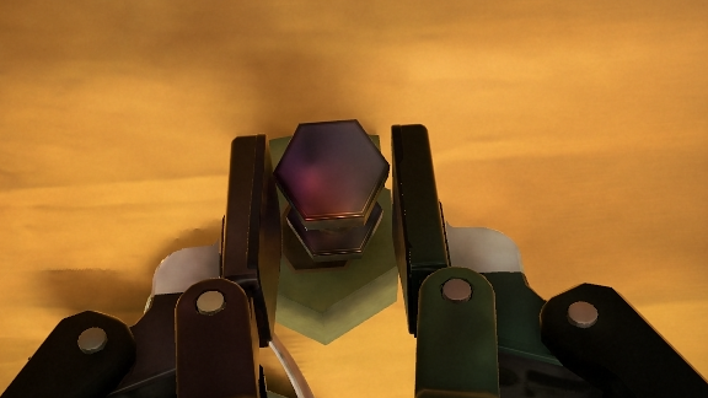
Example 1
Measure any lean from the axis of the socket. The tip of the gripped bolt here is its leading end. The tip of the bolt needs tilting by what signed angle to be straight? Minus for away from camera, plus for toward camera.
+18°

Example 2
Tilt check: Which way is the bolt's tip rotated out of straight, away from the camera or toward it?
The tip is rotated 18° away from the camera.

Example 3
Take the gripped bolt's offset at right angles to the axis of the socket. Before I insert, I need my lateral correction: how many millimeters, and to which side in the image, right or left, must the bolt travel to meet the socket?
4 mm, left

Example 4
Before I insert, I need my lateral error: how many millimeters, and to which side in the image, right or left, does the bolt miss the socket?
4 mm, right
